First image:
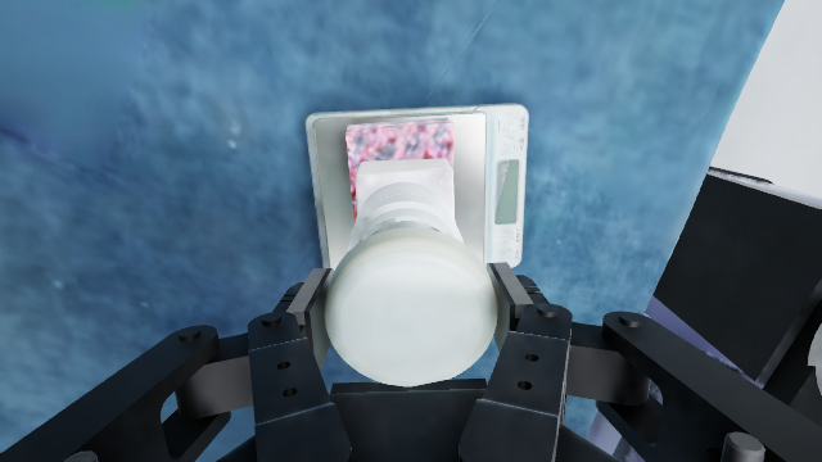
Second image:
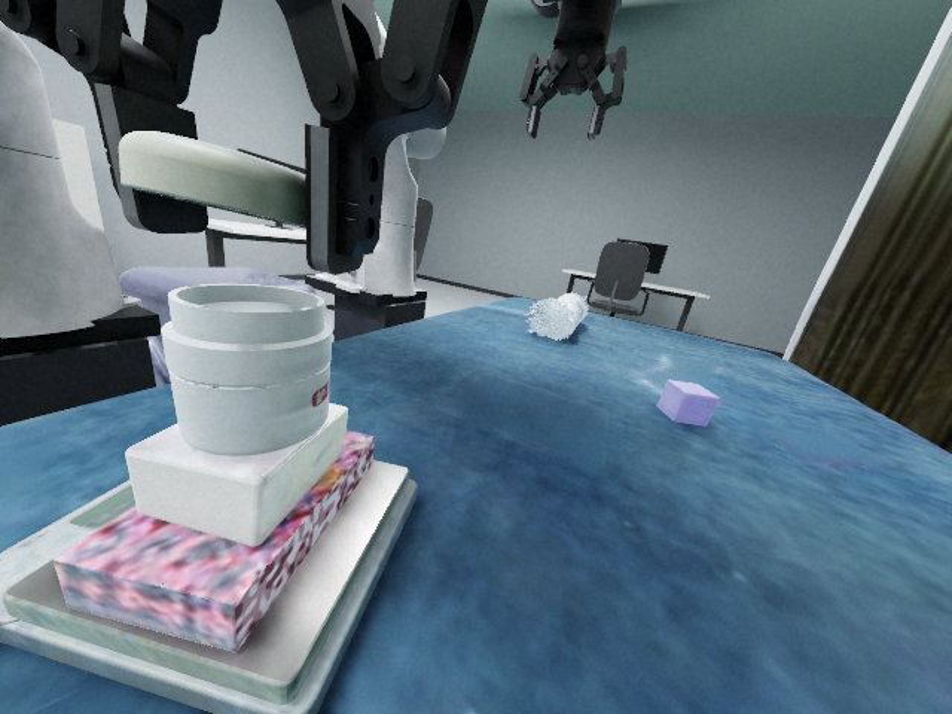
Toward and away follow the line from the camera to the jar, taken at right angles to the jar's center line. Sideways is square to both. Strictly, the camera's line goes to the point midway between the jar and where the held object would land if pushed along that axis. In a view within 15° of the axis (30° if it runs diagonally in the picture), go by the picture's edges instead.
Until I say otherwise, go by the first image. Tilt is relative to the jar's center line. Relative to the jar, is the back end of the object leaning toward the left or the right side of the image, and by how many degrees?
Toward the left side, 2 degrees

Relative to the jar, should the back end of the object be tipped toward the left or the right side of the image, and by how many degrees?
Toward the right side, 2 degrees

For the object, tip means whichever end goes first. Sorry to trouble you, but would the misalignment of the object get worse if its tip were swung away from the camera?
No

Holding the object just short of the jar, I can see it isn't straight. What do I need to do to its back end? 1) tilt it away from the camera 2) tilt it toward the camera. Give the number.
2
